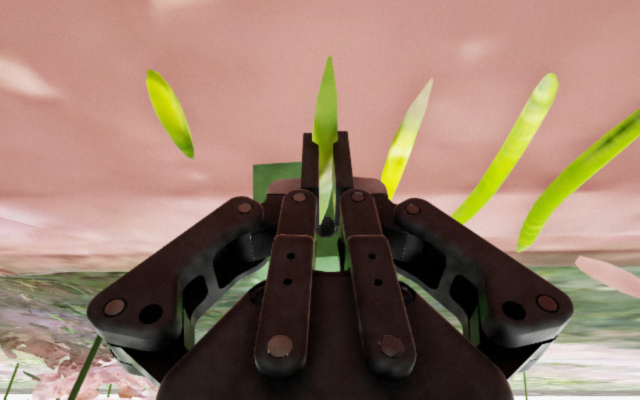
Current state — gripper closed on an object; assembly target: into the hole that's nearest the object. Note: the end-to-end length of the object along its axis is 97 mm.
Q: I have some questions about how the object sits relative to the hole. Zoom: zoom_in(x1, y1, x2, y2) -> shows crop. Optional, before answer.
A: zoom_in(270, 150, 370, 250)
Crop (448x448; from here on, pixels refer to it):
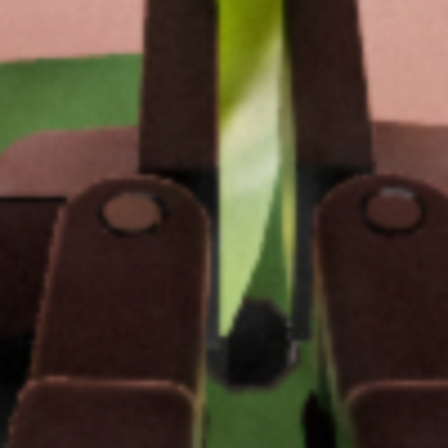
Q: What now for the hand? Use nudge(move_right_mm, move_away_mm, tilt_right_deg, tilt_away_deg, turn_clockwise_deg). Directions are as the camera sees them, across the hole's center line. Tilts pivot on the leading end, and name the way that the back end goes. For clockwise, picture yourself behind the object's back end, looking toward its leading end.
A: nudge(3.0, -0.4, -1, -12, 0)
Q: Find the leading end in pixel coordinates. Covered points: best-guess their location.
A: (222, 333)
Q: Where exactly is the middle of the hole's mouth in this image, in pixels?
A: (247, 344)
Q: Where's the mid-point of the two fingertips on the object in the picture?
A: (246, 13)
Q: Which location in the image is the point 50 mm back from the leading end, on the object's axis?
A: (239, 25)
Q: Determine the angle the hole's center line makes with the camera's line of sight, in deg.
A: 24.9°
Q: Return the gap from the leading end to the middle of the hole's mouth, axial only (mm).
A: 1.9 mm
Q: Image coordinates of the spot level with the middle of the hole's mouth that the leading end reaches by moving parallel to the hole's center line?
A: (222, 340)
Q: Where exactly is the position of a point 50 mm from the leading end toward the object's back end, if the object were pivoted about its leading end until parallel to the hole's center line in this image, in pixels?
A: (225, 107)
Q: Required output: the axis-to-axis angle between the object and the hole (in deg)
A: 11.9°
